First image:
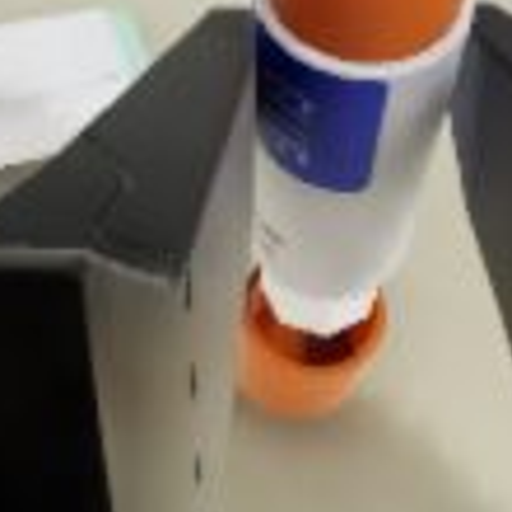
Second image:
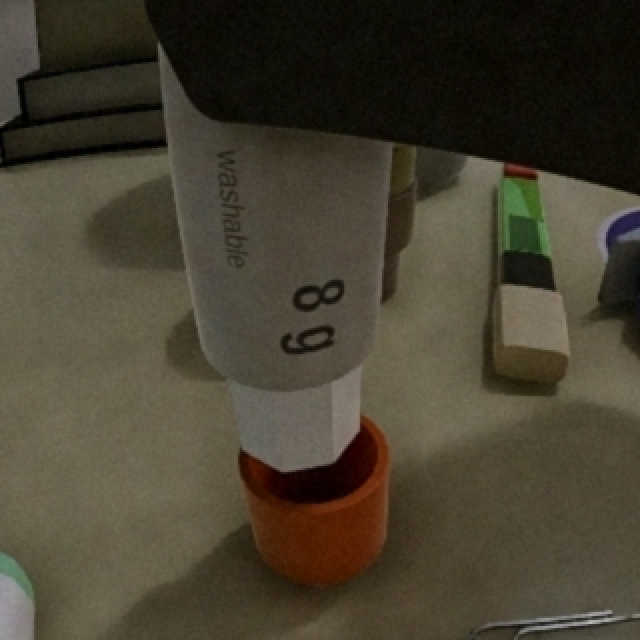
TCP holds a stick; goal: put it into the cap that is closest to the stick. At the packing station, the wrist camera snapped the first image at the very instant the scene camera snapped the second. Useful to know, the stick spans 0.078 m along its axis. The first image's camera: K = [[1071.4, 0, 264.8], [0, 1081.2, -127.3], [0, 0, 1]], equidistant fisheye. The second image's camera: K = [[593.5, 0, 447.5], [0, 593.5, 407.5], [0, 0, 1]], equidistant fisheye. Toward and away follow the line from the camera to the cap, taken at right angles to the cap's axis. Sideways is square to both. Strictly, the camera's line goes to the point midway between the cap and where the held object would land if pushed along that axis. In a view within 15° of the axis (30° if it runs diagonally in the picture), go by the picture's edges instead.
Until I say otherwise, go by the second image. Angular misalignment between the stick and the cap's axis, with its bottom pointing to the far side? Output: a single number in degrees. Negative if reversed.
6

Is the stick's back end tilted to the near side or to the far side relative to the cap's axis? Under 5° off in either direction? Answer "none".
Near side

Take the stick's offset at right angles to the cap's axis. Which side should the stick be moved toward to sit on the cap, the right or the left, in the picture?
right

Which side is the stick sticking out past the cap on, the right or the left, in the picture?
left

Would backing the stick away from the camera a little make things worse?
Yes

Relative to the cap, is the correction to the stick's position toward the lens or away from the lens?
Toward the lens

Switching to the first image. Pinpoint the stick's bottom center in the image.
[320, 280]

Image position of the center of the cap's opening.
[314, 309]

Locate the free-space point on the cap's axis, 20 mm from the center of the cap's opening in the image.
[340, 244]

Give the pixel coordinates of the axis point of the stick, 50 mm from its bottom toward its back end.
[351, 77]

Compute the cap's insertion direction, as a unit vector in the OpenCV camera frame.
[-0.13, 0.73, 0.67]

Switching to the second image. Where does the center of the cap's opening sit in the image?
[313, 453]

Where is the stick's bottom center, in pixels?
[297, 421]

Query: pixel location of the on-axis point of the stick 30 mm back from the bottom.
[283, 224]

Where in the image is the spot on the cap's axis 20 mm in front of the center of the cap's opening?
[305, 334]

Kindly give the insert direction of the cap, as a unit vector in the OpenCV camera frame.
[-0.10, 0.74, 0.66]

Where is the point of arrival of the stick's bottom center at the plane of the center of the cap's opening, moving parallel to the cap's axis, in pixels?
[300, 451]

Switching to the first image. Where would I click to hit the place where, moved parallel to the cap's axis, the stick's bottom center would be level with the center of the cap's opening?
[313, 297]
